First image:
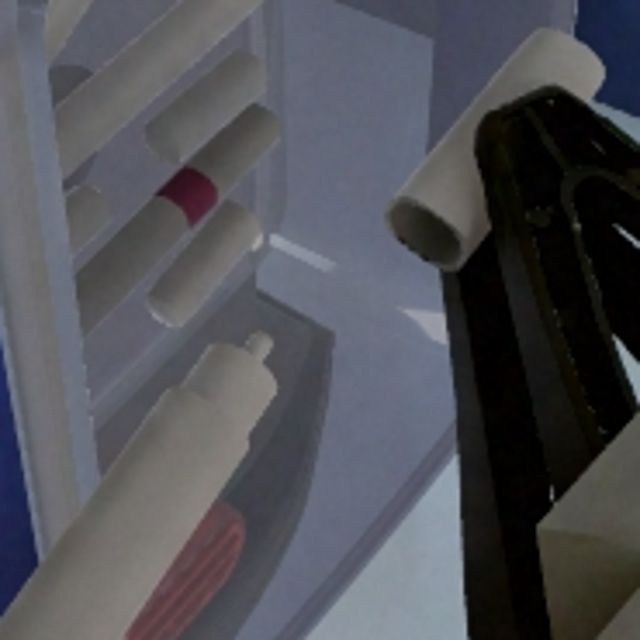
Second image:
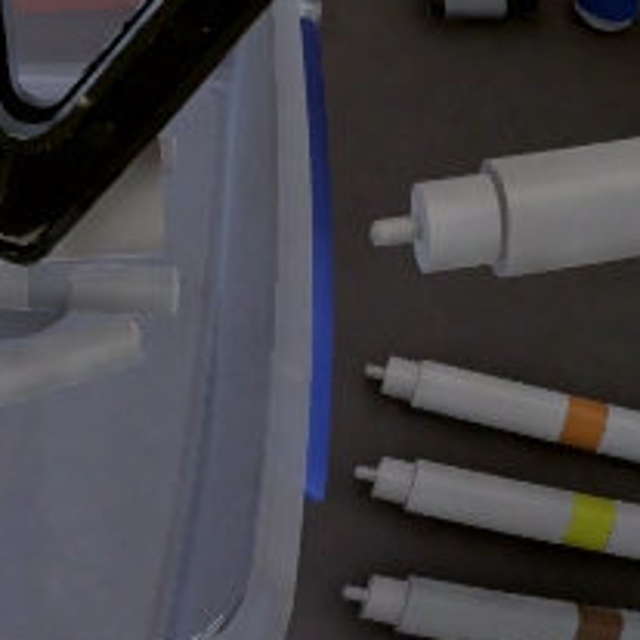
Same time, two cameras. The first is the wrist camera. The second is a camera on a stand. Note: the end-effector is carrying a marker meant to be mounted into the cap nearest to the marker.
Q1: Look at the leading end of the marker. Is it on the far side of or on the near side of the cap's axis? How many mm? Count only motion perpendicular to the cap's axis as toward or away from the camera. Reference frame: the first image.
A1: 3 mm to the far side
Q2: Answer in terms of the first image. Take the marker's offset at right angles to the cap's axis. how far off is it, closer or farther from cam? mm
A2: farther, 3 mm
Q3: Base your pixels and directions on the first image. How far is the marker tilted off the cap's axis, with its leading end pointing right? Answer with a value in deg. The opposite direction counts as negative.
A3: -4.3
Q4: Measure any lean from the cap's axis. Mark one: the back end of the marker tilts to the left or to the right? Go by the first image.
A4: right
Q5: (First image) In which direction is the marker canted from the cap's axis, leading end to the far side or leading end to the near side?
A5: Far side
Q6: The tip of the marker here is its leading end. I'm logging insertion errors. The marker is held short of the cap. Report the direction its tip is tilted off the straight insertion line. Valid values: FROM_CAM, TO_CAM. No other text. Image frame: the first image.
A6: FROM_CAM
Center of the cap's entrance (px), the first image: [425, 234]
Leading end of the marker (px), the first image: [266, 335]
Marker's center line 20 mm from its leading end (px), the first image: [186, 450]
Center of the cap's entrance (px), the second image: [161, 192]
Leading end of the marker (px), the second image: [370, 234]
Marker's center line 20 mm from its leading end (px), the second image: [525, 213]
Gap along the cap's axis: 25 mm
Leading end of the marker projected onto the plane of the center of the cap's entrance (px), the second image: [162, 248]
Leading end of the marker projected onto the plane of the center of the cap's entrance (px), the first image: [374, 206]
